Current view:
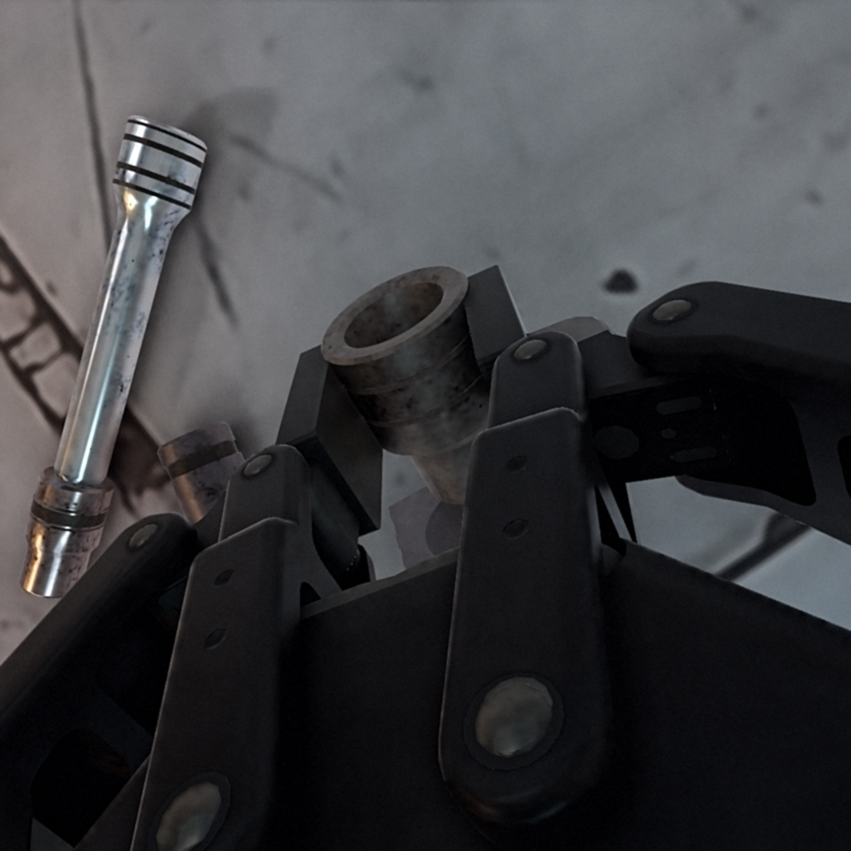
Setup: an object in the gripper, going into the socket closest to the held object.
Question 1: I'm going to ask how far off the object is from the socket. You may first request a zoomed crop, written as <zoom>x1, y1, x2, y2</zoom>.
<zoom>240, 240, 630, 630</zoom>
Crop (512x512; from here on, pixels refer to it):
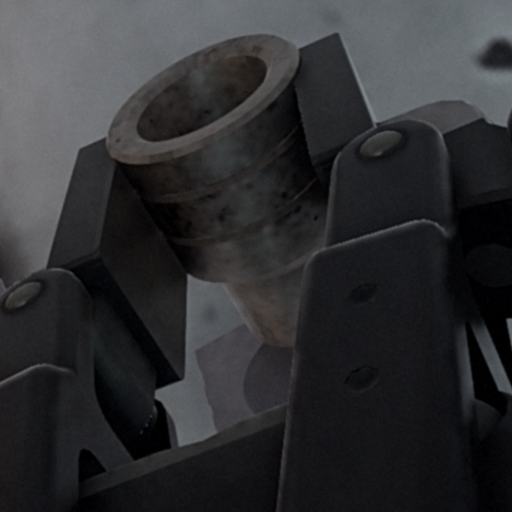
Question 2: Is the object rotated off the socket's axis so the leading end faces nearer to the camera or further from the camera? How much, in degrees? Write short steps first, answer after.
If it were straight, the object would be seen about 57° from end-on
It's seen about 53° from end-on
Its tail end leans 57 - 53 = 4° nearer to the camera, so its leading end points further from the camera
So: 4 degrees further
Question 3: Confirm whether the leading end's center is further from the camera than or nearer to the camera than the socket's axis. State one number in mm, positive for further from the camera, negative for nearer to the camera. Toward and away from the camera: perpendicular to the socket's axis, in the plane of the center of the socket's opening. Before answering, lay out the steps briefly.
Leading end at [310, 298], socket at [324, 356]
Gap along the axis ≈ 11.9 mm
Pushed straight in, it lands at [338, 348]
Its miss has a component of 0.2 px further from the camera
Scale that way ≈ 3.43 px/mm
Offset = 0.2 / 3.43 = 0.1 mm
So: 0.1
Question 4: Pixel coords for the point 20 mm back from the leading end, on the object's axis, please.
[262, 209]
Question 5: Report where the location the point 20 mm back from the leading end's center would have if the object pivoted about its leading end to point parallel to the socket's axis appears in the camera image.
[259, 205]
